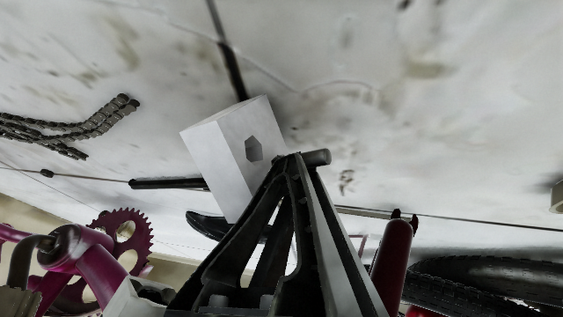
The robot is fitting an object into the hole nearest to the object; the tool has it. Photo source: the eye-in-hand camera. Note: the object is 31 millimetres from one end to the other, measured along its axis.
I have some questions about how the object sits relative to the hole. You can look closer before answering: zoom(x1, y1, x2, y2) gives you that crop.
zoom(230, 70, 380, 220)
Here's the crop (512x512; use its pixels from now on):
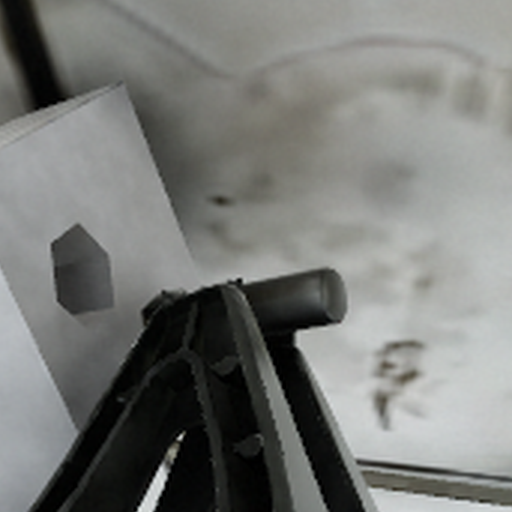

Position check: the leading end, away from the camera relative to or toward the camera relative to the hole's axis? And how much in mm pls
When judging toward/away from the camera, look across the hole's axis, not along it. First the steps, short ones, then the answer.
Leading end at [158, 328], hole at [84, 276]
Gap along the axis ≈ 6.9 mm
Pushed straight in, it lands at [123, 333]
Its miss has a component of 28.1 px away from the camera
Scale that way ≈ 3.6 px/mm
Offset = 28.1 / 3.6 = 7.8 mm
So: away, 7.8 mm

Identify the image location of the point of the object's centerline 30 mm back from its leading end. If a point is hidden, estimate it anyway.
[326, 296]

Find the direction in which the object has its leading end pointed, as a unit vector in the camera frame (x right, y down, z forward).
[-0.80, 0.17, 0.57]

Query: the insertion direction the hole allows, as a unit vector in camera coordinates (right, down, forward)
[-0.85, 0.15, 0.51]

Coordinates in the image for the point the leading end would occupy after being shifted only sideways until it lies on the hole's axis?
[119, 269]
